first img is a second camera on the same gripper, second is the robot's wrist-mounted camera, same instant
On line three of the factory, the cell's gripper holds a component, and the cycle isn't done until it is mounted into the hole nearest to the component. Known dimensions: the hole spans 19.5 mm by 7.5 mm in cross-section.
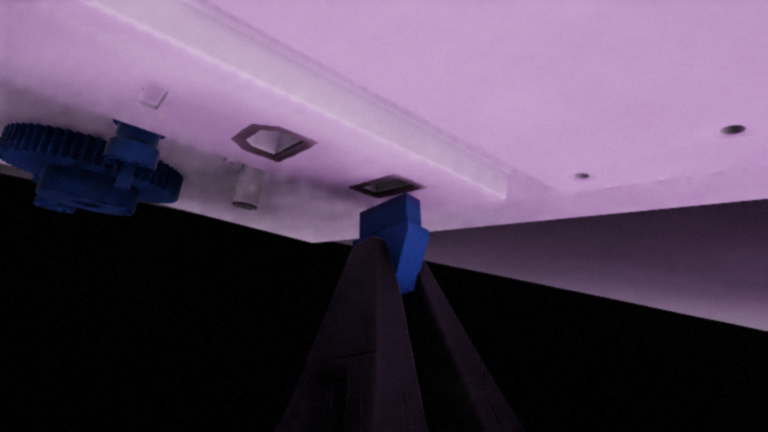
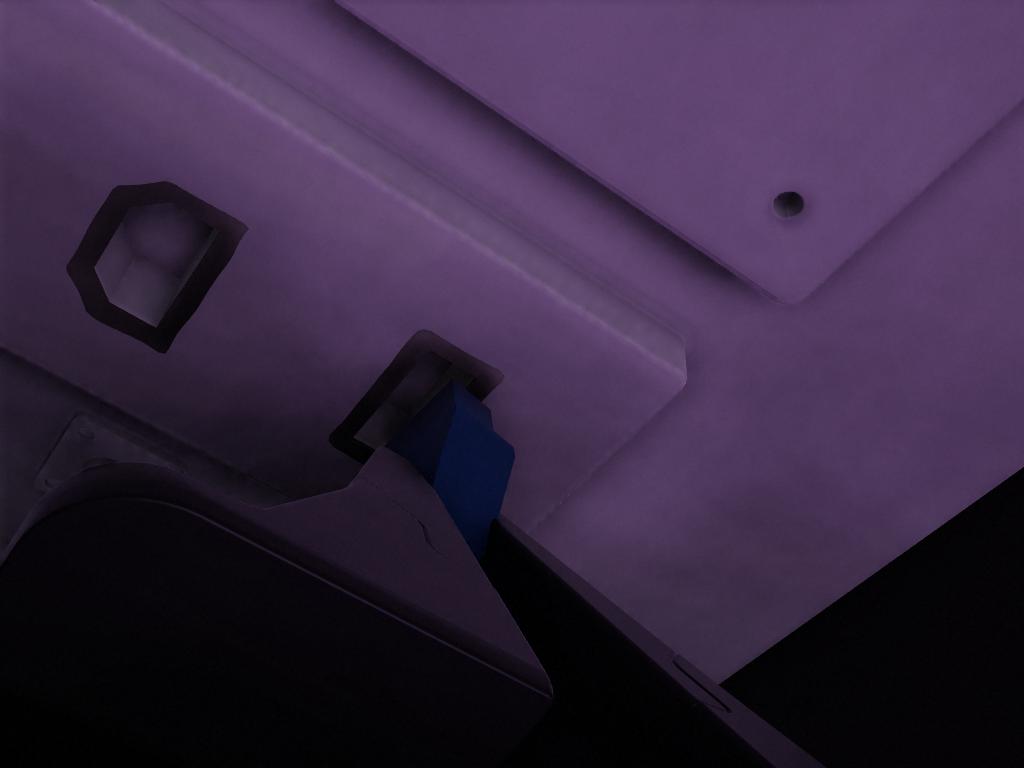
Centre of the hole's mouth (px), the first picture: (385, 187)
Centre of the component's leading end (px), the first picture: (388, 206)
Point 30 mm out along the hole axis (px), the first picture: (370, 287)
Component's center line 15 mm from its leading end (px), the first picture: (390, 253)
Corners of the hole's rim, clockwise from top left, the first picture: (357, 188), (397, 178), (416, 186), (375, 195)
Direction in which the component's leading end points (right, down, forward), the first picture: [-0.02, -0.90, 0.44]
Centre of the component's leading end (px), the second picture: (421, 443)
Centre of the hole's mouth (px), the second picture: (412, 410)
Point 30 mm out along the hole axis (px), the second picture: (377, 586)
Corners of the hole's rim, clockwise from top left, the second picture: (429, 348), (479, 378), (396, 467), (348, 440)
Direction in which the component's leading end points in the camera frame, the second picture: [-0.09, -0.44, 0.89]
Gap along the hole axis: 5.5 mm
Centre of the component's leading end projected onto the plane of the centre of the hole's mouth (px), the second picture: (426, 415)
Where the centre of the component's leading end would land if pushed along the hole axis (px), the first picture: (391, 189)
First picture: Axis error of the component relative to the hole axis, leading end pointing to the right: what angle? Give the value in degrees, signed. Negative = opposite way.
-9
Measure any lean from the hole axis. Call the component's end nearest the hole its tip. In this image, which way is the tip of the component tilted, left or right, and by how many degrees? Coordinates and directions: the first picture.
Left, 9 degrees
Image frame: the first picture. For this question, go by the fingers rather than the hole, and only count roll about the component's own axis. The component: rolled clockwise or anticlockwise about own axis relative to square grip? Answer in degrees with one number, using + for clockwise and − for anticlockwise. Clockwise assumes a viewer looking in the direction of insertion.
8
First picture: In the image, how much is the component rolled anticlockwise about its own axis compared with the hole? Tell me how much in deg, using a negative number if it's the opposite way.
-8
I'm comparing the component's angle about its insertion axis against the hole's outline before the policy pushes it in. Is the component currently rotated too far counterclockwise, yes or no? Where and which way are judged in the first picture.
No.
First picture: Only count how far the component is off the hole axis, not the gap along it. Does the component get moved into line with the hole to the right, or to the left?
left
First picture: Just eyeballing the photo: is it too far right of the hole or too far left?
It's too far right.
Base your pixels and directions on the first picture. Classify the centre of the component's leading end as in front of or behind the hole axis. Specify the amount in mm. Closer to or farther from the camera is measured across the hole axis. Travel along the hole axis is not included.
Behind, 0.8 mm
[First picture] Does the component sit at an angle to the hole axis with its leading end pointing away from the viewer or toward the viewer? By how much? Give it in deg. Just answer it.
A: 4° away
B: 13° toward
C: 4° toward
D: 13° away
D
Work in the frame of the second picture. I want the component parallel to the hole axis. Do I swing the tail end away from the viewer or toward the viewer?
Away
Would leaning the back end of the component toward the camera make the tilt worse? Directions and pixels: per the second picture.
Yes
